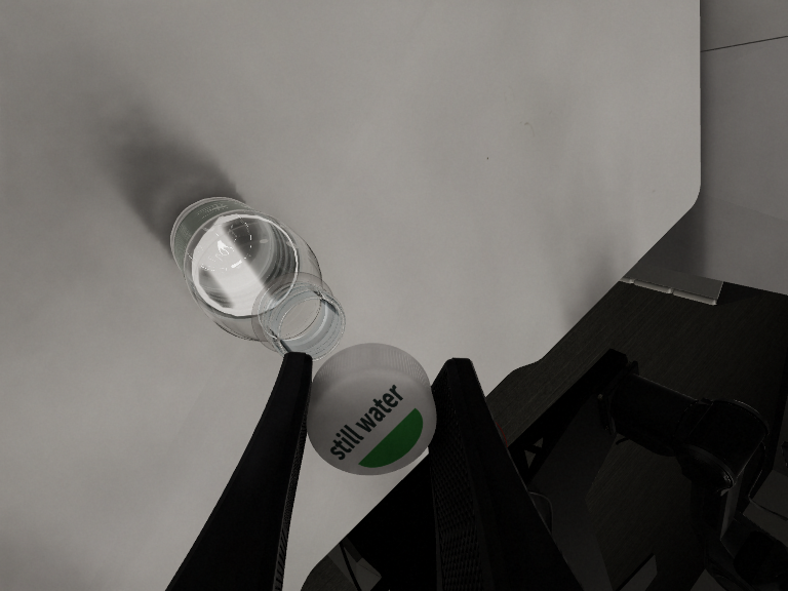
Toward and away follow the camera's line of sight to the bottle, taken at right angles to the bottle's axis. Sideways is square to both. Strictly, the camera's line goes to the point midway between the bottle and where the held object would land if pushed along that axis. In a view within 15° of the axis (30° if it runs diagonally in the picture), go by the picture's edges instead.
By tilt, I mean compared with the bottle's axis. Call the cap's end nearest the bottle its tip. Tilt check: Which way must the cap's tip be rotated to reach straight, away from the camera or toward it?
The tip must be rotated 16° toward the camera.
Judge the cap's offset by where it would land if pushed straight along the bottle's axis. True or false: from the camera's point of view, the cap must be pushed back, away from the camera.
False
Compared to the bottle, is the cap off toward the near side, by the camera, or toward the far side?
Toward the far side, 1.9 mm.
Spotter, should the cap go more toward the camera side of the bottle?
Yes
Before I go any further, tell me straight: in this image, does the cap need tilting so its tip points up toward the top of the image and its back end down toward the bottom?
No
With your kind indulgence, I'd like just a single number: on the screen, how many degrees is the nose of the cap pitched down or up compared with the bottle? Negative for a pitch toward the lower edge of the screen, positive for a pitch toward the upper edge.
+23°
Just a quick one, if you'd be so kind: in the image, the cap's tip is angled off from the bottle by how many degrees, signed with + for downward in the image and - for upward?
-23°
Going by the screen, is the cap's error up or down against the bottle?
The error is down on the screen.
